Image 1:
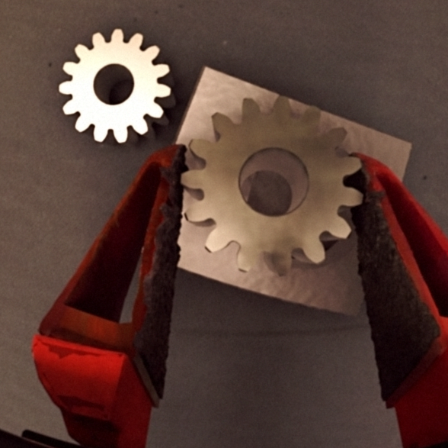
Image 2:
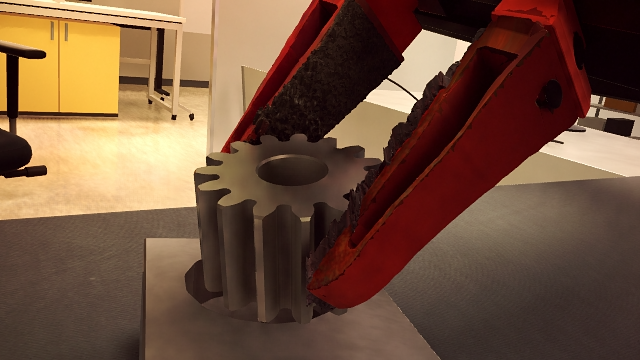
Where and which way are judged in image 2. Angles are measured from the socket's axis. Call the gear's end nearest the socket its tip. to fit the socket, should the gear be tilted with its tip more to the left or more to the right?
left

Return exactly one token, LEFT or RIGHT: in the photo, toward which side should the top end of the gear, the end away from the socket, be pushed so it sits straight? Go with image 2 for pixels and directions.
RIGHT

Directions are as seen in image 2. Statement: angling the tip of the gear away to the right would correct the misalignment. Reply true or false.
false

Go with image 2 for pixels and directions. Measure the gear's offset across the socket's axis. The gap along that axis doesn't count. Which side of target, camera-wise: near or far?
Near.

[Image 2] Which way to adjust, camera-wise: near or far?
Far.

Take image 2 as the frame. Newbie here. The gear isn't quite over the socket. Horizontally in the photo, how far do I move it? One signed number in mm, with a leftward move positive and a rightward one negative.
+6.5 mm

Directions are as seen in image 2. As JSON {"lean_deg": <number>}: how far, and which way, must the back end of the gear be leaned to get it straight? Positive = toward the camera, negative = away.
{"lean_deg": -11}

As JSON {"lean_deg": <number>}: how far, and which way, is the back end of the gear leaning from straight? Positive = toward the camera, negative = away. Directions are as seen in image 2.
{"lean_deg": 11}

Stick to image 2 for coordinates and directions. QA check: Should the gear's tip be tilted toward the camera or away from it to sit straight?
The tip should be tilted 11° toward the camera.
